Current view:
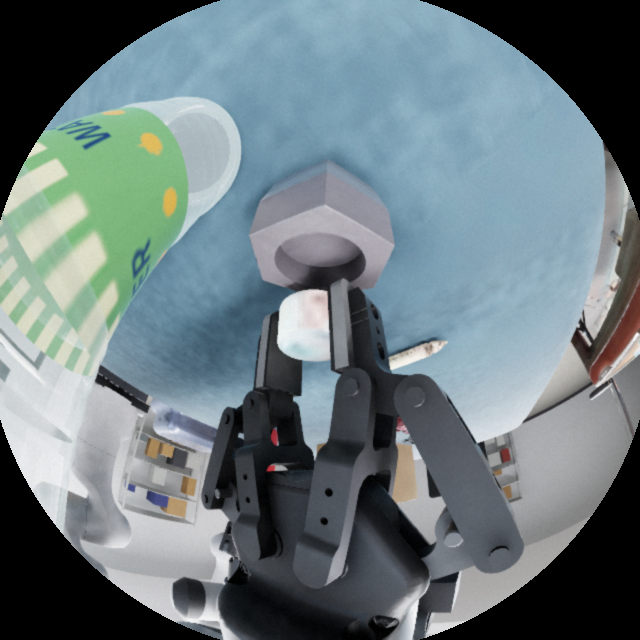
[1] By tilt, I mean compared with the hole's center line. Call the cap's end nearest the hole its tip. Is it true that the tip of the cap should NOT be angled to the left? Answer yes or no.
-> yes

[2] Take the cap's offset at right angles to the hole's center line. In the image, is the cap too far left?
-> Yes

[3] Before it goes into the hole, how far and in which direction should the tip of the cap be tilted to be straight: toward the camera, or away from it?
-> 10° toward the camera

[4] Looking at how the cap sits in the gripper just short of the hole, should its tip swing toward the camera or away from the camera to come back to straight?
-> Its tip should swing 10° toward the camera.

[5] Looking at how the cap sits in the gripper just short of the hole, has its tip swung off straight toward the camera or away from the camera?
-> Its tip has swung 10° away from the camera.

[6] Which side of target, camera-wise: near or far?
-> Far.

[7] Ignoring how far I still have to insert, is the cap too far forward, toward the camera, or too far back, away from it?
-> It's too far back.

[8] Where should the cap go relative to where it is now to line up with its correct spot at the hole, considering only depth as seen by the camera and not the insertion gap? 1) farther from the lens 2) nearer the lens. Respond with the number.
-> 2
